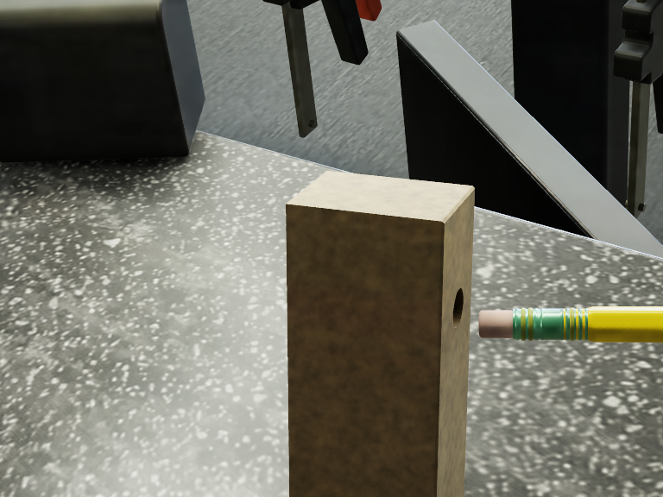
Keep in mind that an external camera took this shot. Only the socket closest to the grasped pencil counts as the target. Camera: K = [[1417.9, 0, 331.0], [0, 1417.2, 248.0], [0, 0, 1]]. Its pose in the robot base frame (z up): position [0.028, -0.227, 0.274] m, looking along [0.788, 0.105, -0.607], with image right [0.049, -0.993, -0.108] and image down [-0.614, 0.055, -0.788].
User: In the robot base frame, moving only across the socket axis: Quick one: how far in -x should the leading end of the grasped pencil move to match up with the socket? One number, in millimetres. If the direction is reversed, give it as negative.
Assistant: -3.6

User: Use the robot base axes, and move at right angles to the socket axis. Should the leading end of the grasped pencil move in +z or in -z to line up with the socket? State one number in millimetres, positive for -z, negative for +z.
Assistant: -0.6

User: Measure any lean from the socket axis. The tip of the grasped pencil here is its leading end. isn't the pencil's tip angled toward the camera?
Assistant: yes

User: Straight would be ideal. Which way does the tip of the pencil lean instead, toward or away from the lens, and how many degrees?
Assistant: Toward the lens, 9.9°

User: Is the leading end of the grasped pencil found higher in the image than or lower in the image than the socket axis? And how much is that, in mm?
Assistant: Lower, 3.0 mm

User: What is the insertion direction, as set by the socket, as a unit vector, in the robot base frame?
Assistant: [0.27, 0.96, 0.00]

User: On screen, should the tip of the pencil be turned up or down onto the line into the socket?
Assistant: up

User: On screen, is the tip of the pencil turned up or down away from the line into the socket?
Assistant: down

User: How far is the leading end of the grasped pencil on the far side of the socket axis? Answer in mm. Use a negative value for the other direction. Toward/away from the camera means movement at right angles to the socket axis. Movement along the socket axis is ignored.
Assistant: -2.4

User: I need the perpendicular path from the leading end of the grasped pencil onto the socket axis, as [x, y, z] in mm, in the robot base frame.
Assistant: [3.6, -1.0, 0.6]

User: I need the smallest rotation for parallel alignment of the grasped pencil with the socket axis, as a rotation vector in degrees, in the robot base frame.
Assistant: [-1, 0, -12]
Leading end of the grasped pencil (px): x=479, y=324
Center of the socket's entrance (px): x=458, y=308
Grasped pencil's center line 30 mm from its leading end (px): x=616, y=324
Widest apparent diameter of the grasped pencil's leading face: 28 px
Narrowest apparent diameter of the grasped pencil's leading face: 1 px
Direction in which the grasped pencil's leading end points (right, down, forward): [-0.99, 0.01, 0.14]
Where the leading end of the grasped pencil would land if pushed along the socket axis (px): x=454, y=320
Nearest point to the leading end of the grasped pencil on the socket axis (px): x=483, y=311
